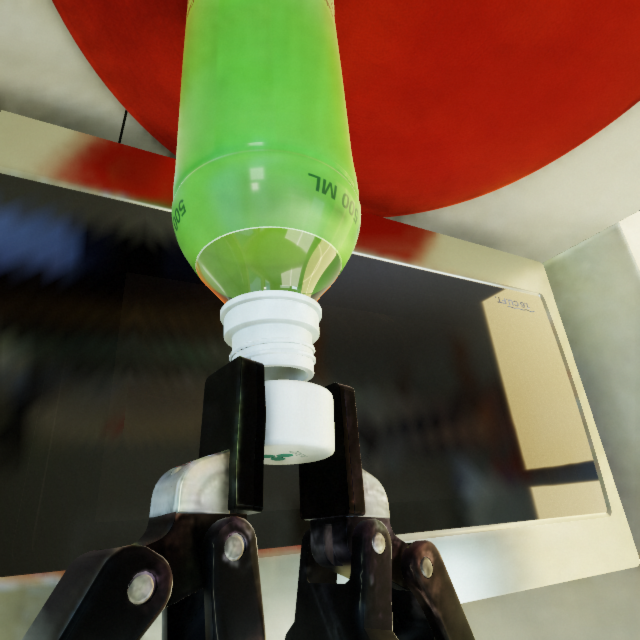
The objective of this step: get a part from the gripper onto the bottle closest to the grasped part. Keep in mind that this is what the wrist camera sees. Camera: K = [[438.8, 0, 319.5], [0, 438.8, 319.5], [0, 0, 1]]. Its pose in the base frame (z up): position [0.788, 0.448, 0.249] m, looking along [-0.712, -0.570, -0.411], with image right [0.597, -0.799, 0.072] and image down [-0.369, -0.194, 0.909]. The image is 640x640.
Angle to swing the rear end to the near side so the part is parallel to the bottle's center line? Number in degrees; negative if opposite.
-3.8
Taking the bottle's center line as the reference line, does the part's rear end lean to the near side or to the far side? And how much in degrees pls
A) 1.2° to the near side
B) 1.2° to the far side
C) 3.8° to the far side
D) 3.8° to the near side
D
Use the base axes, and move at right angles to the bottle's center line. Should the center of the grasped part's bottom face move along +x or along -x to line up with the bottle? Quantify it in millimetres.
1.5 mm -x
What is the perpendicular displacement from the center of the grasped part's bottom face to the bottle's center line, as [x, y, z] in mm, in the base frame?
[-1.5, 2.1, 0.0]
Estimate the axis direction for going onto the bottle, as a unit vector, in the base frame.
[0.00, 0.00, -1.00]
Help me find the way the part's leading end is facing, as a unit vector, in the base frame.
[-0.03, -0.07, -1.00]
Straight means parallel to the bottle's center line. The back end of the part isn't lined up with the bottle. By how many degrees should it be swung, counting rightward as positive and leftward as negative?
+2.6°
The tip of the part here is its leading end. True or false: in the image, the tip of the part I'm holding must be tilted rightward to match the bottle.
False
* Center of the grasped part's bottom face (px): [282, 396]
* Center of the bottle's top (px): [273, 377]
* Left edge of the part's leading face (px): [231, 396]
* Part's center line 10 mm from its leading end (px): [282, 429]
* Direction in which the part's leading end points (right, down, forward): [-0.03, -0.88, 0.47]
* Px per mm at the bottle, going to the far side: 1.0
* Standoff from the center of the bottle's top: 5.9 mm
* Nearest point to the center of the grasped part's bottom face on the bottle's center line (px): [273, 396]
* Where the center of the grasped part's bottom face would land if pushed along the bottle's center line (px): [282, 377]
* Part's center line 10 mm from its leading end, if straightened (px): [284, 430]
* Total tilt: 4.6°
